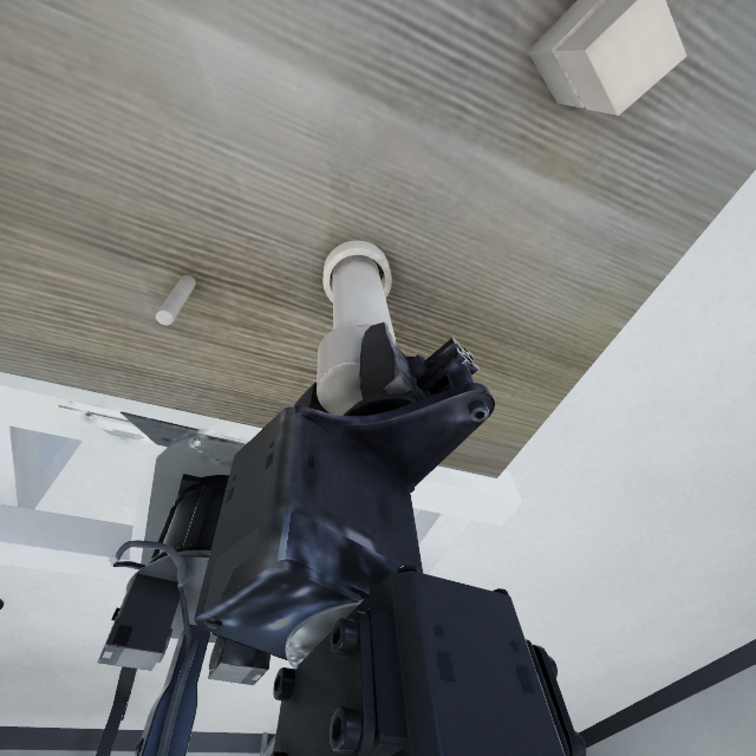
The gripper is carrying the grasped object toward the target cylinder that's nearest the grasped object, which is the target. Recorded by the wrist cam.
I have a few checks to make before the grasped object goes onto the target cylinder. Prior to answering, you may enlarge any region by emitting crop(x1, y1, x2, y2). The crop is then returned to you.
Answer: crop(240, 250, 430, 440)
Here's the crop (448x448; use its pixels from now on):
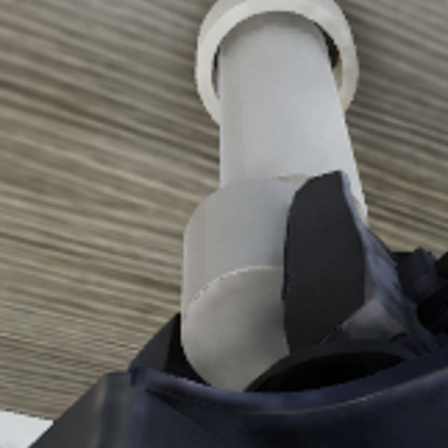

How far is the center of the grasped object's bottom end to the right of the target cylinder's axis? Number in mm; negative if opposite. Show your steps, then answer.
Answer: Leading end at (261, 245), target cylinder at (296, 240)
Gap along the axis ≈ 1.7 mm
Pushed straight on, it lands at (260, 240)
Its miss has a component of 35.5 px left
Scale that way ≈ 5.18 px/mm
Offset = 35.5 / 5.18 = 6.9 mm
Answer: -6.9
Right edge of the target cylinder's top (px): (371, 233)
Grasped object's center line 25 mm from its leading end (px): (267, 323)
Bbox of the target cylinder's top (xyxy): [222, 174, 370, 300]
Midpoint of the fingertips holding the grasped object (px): (277, 290)
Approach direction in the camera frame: [-0.09, -0.59, 0.80]
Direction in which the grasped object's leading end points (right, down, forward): [-0.10, -0.58, 0.81]
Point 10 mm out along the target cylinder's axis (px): (300, 269)
